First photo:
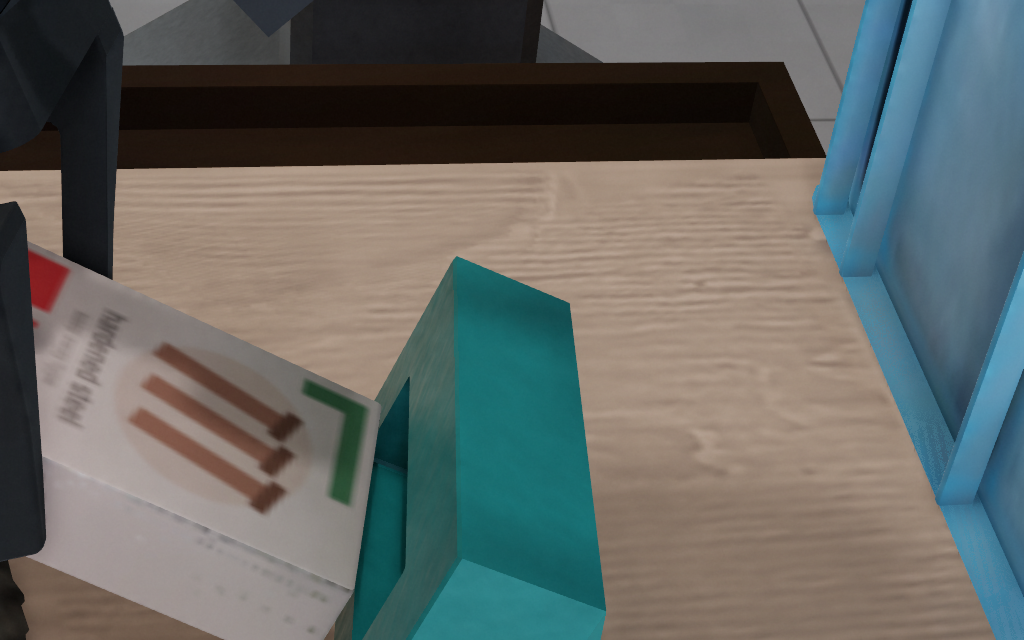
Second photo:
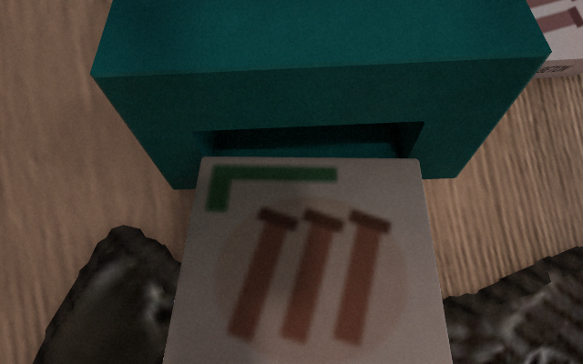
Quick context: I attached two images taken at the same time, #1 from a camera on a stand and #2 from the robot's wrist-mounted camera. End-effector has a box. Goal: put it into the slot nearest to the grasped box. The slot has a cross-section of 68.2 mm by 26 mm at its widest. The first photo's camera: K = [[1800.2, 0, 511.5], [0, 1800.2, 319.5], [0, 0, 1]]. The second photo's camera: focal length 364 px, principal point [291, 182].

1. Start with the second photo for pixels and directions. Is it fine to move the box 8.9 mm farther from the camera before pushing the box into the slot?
Not yet. That move goes the wrong way. Swing the box's tail end 3 deg right, pivoting on its leading end. Shift the box 8.9 mm closer to the camera. Then guide it straight in.
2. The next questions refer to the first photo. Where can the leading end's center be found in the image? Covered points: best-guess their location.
[345, 531]
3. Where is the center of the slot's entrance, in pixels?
[382, 508]
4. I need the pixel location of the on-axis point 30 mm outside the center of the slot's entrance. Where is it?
[252, 460]
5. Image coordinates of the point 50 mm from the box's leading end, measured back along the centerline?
[130, 439]
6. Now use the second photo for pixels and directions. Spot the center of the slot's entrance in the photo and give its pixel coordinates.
[307, 150]
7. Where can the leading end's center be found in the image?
[308, 176]
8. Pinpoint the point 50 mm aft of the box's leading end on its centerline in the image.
[306, 336]
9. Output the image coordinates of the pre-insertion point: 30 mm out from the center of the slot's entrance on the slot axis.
[312, 240]
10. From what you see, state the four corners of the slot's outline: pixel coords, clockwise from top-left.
[190, 131], [425, 121], [404, 166], [211, 174]
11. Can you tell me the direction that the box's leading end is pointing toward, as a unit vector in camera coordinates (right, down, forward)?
[0.03, -0.87, 0.48]
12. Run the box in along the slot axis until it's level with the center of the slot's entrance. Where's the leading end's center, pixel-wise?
[307, 164]
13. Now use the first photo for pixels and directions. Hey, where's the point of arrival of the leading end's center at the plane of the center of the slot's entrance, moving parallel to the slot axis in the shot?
[364, 537]
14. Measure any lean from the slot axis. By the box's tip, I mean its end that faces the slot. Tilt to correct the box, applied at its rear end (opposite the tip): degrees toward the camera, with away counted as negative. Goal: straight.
2°
